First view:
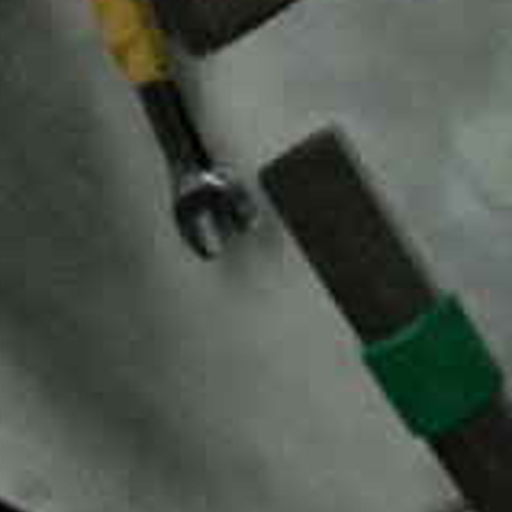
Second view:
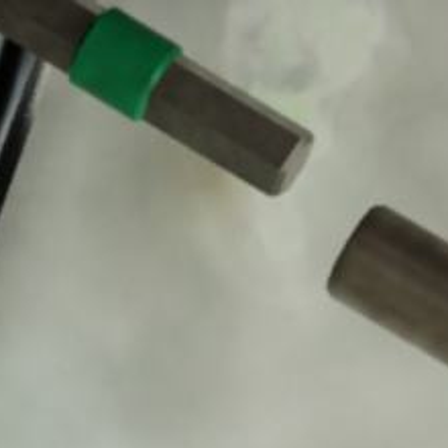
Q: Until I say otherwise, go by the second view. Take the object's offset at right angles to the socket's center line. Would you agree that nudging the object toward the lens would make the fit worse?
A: No
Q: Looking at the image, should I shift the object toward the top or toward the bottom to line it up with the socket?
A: Shift it toward the bottom of the image.
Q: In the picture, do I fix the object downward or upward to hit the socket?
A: Fix it downward in the picture.
